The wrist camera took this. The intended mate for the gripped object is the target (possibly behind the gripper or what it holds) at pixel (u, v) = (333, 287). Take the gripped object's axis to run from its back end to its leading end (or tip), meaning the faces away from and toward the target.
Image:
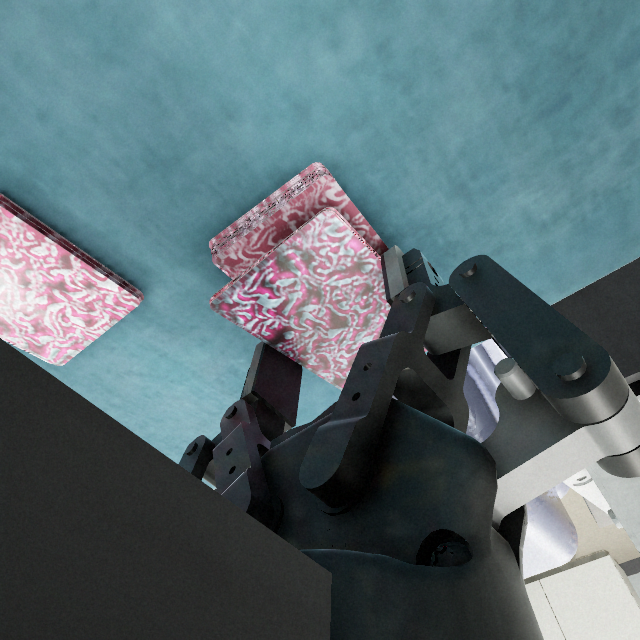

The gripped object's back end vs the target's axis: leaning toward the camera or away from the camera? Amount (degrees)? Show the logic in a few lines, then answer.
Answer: If it were straight, the gripped object would be seen about 43° from end-on
It's seen about 46° from end-on
Its back end leans 46 - 43 = 3° away from the camera, so its leading end points toward the camera
Final answer: away, 3°
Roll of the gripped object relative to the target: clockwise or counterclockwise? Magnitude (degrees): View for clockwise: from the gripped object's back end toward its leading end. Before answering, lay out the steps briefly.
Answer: Across its leading end, its midline runs from [287, 353] to [400, 277]
Matched to the target, that would run from [284, 351] to [402, 279]
So it's rolled about 3° counterclockwise
Final answer: counterclockwise, 3°
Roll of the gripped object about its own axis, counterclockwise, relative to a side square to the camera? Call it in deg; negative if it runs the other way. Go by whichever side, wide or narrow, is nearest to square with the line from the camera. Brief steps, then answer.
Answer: Across its leading end, its midline runs from [287, 353] to [400, 277]
Square to the camera, that would run from [271, 335] to [410, 299]
So it's rolled about 27° counterclockwise
Final answer: 27
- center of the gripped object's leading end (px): [340, 317]
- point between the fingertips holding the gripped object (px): [338, 316]
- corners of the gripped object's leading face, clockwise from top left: [206, 299], [329, 202], [452, 332], [347, 393]
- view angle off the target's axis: 40°
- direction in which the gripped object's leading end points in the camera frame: [-0.15, -0.71, 0.69]
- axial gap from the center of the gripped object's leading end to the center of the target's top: 20.7 mm
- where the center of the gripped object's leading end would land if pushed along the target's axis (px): [332, 286]
